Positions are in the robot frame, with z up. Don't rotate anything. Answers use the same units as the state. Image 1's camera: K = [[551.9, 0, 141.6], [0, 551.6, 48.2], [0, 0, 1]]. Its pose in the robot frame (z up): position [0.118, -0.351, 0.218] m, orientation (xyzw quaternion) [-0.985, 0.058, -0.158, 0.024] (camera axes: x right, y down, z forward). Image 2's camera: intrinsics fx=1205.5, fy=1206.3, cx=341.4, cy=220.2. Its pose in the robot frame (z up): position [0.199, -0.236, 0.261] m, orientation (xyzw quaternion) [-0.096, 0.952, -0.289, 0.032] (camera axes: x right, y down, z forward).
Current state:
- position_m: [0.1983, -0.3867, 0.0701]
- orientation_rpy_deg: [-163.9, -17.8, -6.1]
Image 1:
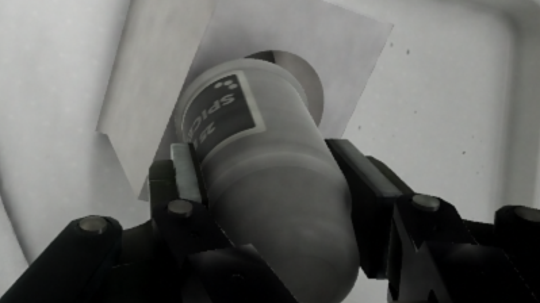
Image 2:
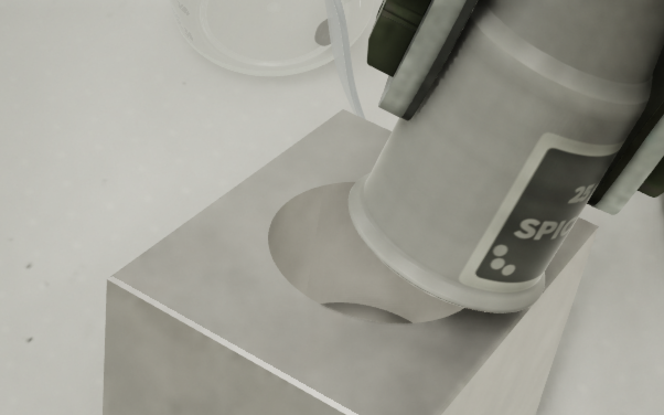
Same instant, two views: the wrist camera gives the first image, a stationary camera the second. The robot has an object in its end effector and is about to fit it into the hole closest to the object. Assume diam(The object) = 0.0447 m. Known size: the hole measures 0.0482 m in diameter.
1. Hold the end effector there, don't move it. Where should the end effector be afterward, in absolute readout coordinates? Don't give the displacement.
[0.1983, -0.3867, 0.0701]

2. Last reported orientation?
[-163.9, -17.8, -6.1]

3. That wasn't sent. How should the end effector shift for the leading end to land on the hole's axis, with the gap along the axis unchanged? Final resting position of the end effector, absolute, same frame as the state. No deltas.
[0.2113, -0.3911, 0.0695]
